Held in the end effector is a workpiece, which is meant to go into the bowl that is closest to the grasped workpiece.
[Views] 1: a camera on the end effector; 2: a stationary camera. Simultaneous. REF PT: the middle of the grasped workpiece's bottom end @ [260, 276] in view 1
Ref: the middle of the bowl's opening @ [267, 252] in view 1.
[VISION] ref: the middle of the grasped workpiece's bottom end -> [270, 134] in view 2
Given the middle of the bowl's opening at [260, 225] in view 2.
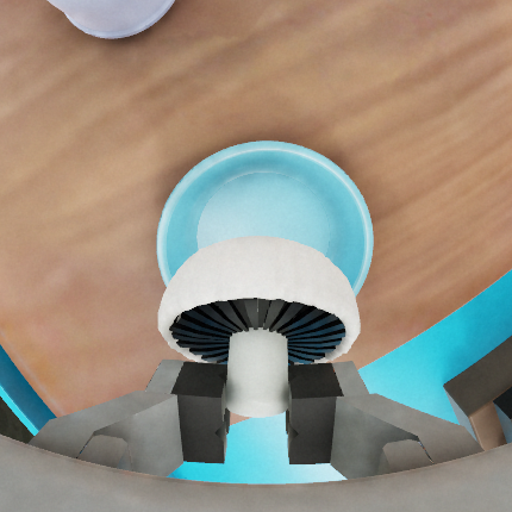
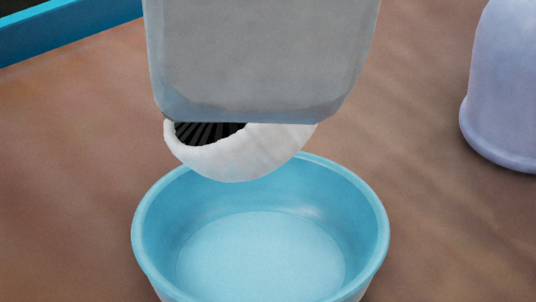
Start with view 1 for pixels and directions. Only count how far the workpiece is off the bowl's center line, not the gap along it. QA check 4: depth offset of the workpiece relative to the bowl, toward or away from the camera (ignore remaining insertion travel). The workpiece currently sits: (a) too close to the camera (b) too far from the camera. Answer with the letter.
a
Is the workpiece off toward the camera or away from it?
toward
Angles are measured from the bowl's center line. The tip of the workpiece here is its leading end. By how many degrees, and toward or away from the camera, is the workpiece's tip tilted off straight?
33 degrees, toward the camera.
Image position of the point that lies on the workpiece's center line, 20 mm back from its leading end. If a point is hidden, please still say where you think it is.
[258, 347]
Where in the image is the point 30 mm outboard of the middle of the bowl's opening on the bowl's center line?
[275, 289]
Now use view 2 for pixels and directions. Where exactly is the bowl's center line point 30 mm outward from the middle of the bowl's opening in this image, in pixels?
[259, 140]
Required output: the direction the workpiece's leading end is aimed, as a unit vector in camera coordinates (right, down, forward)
[0.56, 0.65, 0.52]
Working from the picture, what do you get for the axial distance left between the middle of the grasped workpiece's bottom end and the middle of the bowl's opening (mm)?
28.8
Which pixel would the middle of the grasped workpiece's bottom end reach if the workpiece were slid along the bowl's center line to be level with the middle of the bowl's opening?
[270, 215]
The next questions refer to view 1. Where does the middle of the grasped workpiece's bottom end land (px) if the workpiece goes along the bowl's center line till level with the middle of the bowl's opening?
[255, 242]
